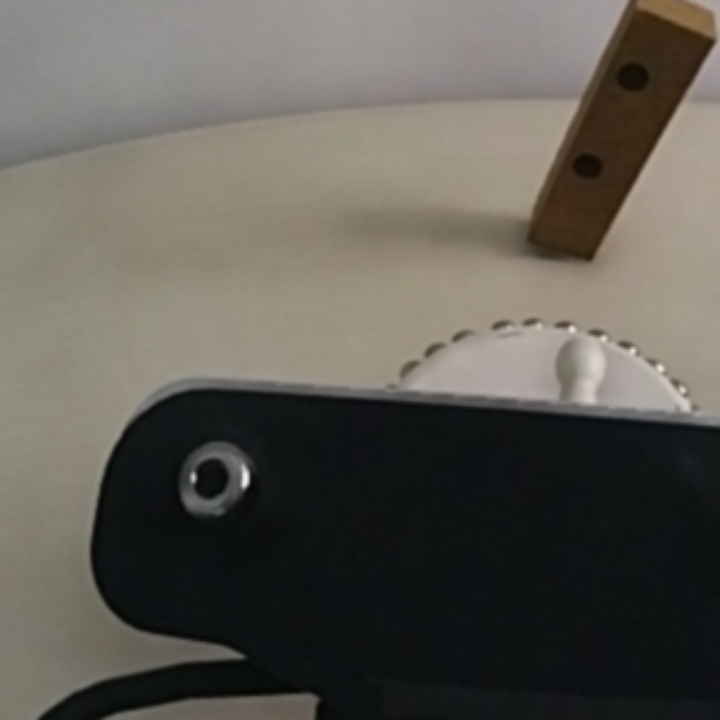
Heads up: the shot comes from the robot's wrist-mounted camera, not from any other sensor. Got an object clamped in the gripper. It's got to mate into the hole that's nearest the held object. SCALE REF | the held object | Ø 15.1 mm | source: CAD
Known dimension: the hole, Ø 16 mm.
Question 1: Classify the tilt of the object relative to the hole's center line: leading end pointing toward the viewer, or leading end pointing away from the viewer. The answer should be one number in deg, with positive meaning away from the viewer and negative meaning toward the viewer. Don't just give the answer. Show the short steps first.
If it were straight, the object would be seen about 49° from end-on
It's seen about 60° from end-on
Its tail end leans 60 - 49 = 11° away from the viewer, so its leading end points toward the viewer
Answer: -11

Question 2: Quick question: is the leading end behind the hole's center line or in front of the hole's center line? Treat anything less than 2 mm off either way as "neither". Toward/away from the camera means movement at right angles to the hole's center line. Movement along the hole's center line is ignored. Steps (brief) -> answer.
Leading end at (582, 338), hole at (632, 77)
Gap along the axis ≈ 178.5 mm
Pushed straight in, it lands at (612, 65)
Its miss has a component of 10.8 px toward the viewer
Scale that way ≈ 1.76 px/mm
Offset = 10.8 / 1.76 = 6.1 mm
Answer: in front
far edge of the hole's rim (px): (631, 91)
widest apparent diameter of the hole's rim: 33 px
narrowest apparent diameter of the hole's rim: 28 px
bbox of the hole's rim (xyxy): [615, 63, 648, 91]
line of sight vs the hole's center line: 29°
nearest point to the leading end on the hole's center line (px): (613, 354)
